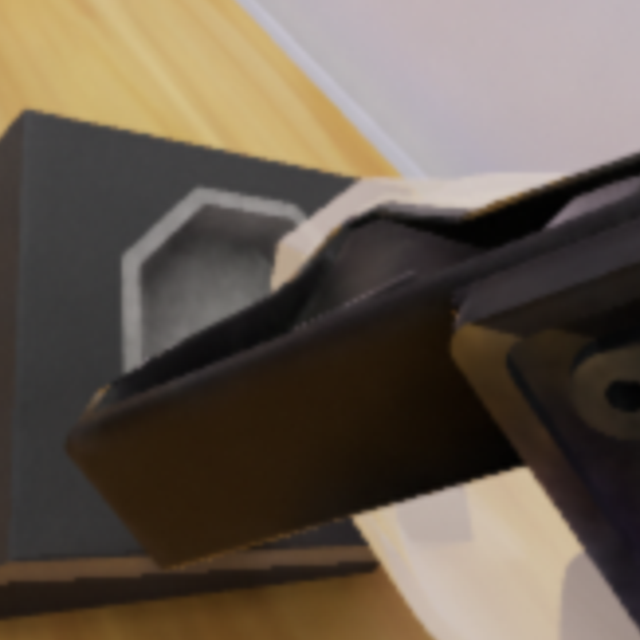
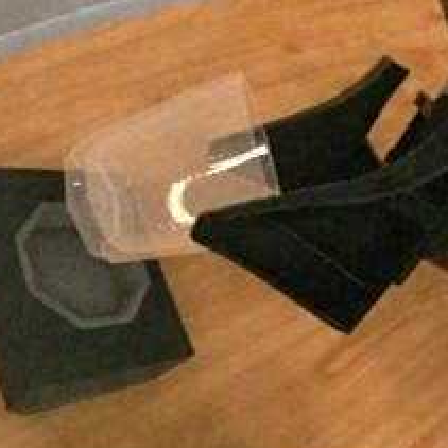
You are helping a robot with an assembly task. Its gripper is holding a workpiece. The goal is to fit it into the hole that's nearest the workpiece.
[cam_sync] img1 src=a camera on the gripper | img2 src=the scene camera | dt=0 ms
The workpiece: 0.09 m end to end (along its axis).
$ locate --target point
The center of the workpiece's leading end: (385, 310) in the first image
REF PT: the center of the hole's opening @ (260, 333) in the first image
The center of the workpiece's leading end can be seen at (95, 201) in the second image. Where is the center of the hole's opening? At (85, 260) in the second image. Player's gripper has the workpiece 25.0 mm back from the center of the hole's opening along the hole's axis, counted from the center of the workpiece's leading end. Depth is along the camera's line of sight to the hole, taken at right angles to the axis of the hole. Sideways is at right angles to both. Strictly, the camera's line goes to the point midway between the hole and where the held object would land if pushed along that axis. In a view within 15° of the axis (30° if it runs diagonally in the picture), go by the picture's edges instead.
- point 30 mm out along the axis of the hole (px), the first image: (330, 295)
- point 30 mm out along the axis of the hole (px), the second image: (112, 230)
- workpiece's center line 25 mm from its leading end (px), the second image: (139, 189)

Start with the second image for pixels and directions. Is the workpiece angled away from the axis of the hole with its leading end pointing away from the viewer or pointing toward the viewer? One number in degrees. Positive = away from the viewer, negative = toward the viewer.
-16

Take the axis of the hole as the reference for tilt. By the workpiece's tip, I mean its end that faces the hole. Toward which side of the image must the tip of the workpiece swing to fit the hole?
Right

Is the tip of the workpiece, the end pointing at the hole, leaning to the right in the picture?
No

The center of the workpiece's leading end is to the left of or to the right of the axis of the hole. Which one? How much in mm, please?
16.0 mm left

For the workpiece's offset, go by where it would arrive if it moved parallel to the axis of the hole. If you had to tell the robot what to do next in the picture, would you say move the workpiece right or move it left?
I'd say move it right.

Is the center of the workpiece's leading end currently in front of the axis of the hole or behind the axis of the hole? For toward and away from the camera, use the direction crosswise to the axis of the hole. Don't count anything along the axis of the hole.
behind

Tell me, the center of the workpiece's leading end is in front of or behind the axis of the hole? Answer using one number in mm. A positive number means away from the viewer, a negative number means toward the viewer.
13.6
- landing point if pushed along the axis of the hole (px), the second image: (75, 227)
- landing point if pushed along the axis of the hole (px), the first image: (326, 340)
